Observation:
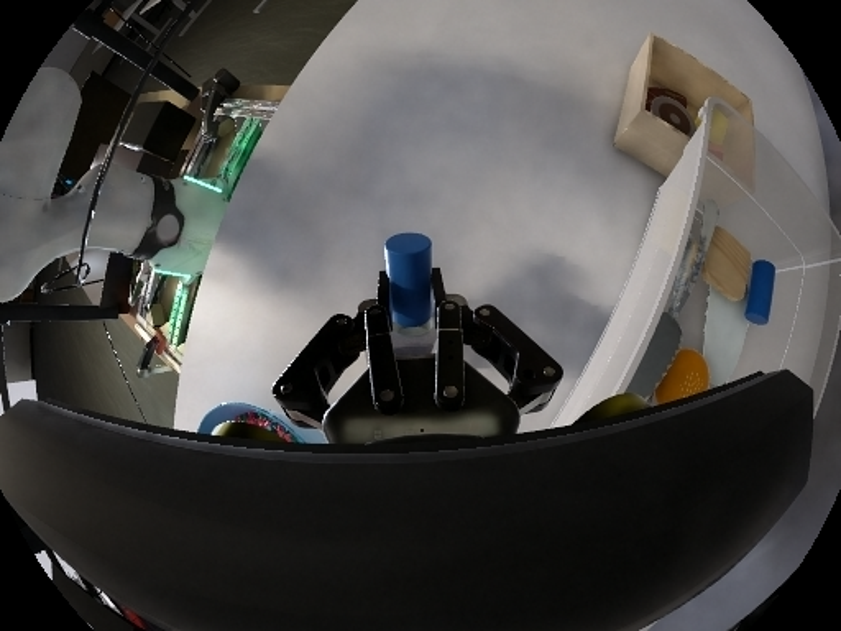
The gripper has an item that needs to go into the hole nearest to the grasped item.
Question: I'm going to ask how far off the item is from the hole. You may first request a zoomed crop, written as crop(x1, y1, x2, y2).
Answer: crop(320, 200, 490, 370)
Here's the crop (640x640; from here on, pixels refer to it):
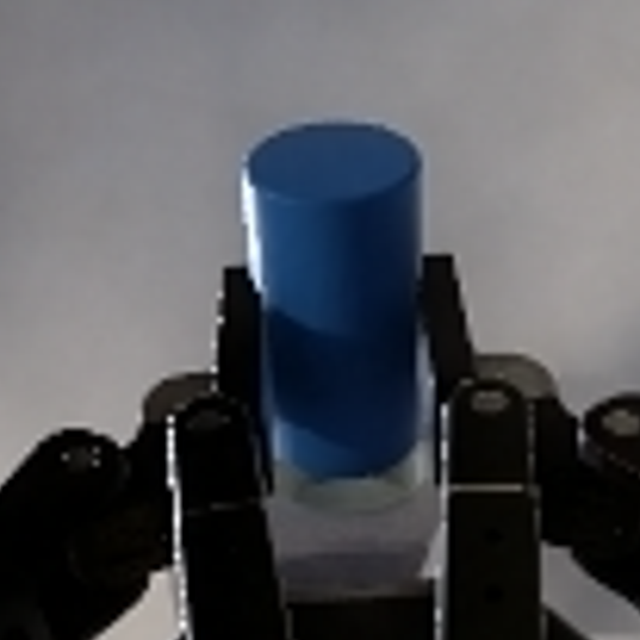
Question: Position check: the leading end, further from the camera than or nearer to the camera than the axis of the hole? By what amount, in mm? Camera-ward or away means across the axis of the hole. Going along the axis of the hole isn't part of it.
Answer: Unclear from this view: somewhere between 4.0 mm nearer and 6.0 mm further. A closer look or another angle would help.
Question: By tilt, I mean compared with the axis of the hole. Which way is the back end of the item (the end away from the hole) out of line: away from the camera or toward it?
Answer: Toward it
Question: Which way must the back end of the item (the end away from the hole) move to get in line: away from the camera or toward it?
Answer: Away from the camera
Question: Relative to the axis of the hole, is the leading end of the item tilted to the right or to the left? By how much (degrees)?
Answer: Left, 1 deg
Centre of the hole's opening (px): (348, 469)
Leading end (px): (346, 431)
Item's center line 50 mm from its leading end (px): (334, 198)
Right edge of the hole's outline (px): (427, 463)
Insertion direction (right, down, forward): [0.05, 0.88, 0.47]
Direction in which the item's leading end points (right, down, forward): [0.02, 0.76, 0.65]
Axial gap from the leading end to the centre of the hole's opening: 5.7 mm
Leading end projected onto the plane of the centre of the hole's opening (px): (348, 457)
